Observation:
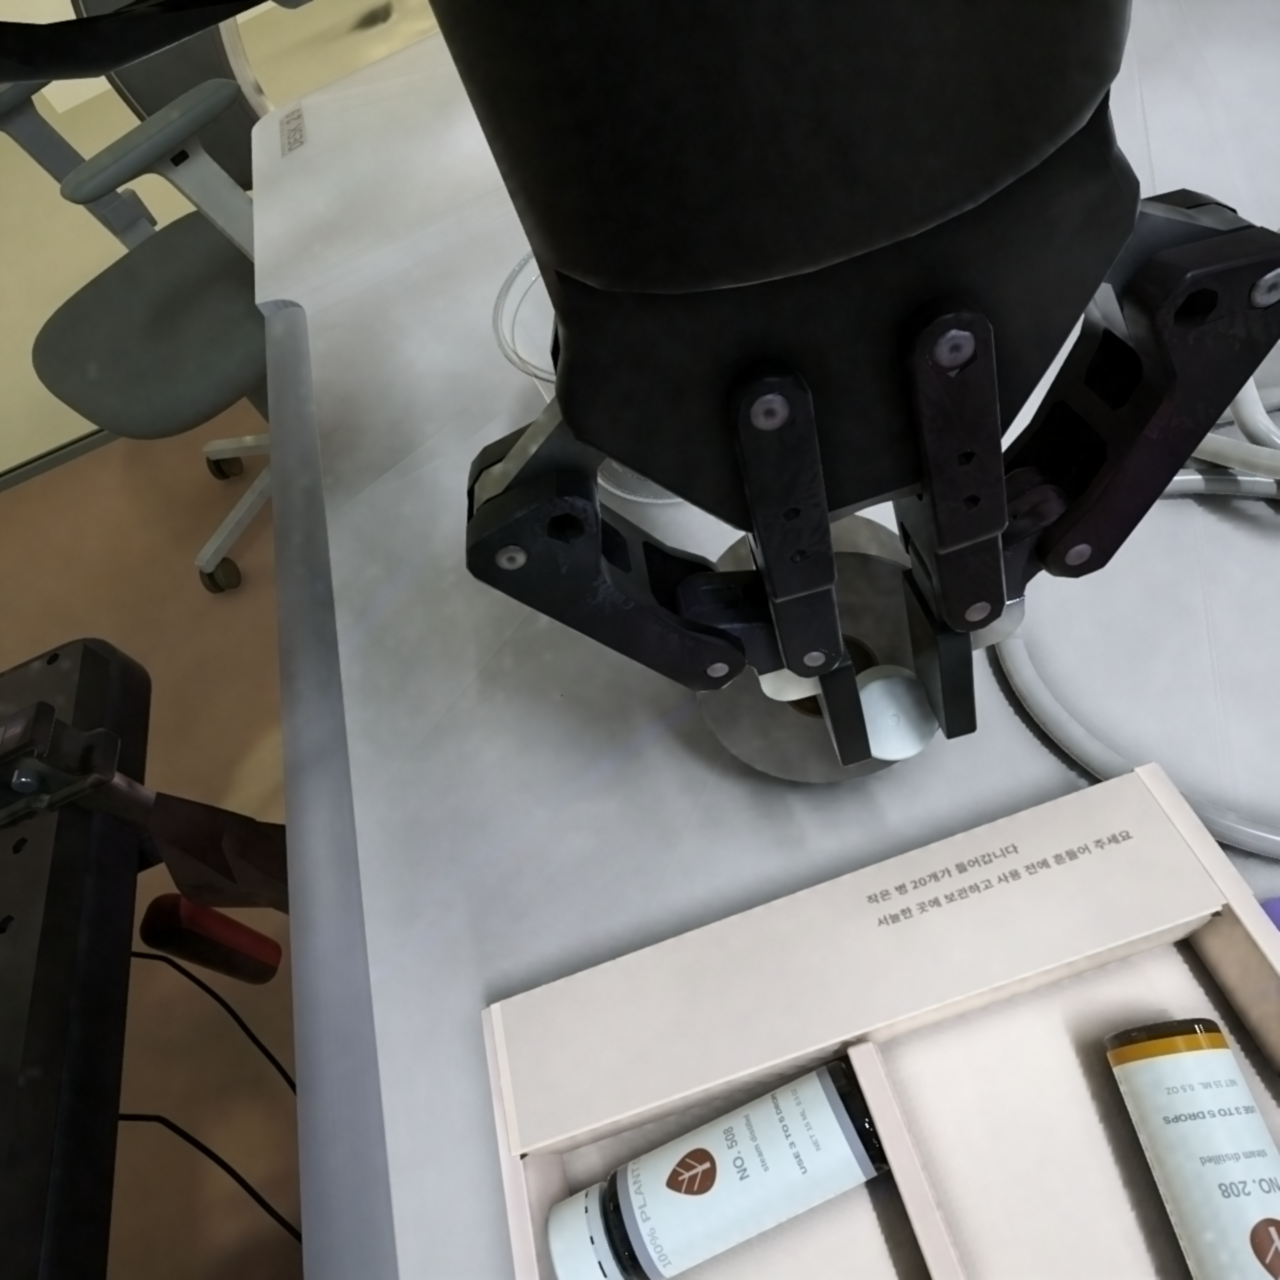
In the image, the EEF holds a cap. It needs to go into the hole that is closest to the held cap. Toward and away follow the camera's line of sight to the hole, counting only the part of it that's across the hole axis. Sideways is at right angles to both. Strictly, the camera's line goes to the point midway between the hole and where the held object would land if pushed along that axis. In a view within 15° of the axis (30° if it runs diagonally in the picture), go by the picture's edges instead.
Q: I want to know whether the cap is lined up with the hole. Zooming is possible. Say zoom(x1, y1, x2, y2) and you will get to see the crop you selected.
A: zoom(710, 520, 980, 790)
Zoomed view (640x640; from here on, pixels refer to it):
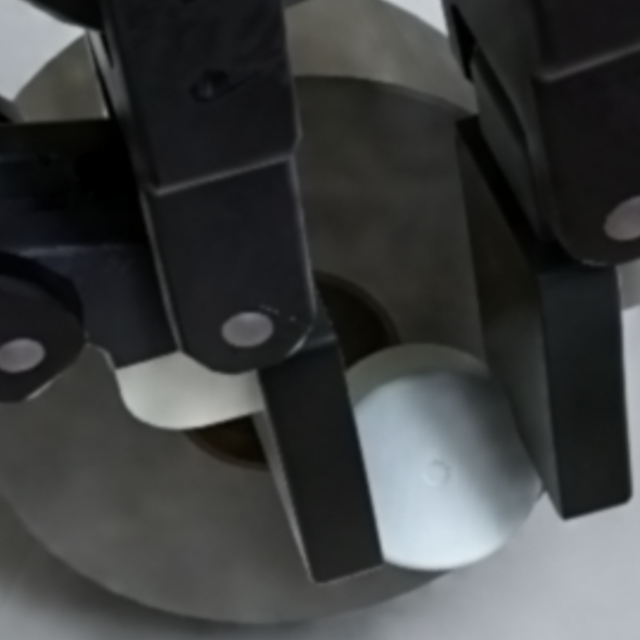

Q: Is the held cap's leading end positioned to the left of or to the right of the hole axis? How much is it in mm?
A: 10.8 mm right

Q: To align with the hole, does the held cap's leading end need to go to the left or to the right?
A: Left

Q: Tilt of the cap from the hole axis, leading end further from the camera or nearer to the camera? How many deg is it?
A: 14.3 degrees further

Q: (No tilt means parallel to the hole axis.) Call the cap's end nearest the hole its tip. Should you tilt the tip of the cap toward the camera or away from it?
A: toward

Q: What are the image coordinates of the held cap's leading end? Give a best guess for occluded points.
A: (415, 442)

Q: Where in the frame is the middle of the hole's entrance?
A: (282, 372)

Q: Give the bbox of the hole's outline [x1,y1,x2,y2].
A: [173, 277, 393, 463]

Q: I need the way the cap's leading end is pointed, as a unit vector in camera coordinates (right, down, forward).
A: [0.08, -0.24, 0.97]

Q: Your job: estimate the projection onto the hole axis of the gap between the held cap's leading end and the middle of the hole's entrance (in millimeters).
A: 14.5

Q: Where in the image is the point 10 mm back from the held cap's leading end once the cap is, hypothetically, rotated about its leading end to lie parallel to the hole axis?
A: (438, 495)

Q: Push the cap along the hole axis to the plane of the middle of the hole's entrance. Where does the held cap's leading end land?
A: (386, 371)
